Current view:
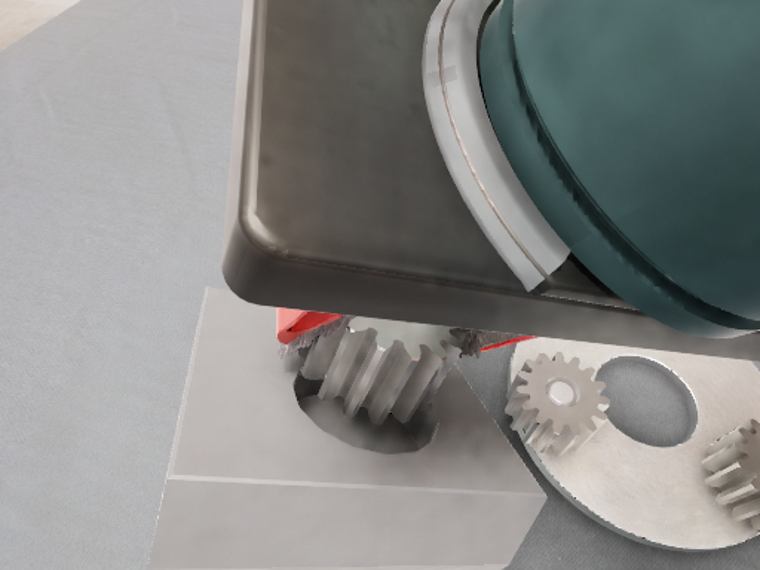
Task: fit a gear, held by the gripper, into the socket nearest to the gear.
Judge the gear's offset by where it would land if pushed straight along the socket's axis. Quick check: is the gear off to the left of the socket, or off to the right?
It's off to the left.

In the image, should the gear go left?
No

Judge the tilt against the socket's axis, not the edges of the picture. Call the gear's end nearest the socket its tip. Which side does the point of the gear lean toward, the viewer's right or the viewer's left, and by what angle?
The viewer's left, 5°

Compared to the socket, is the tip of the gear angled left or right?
Left.

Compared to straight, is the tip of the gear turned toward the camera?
No

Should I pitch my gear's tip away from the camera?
No.

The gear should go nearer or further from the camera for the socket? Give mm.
Nearer, 1.5 mm.
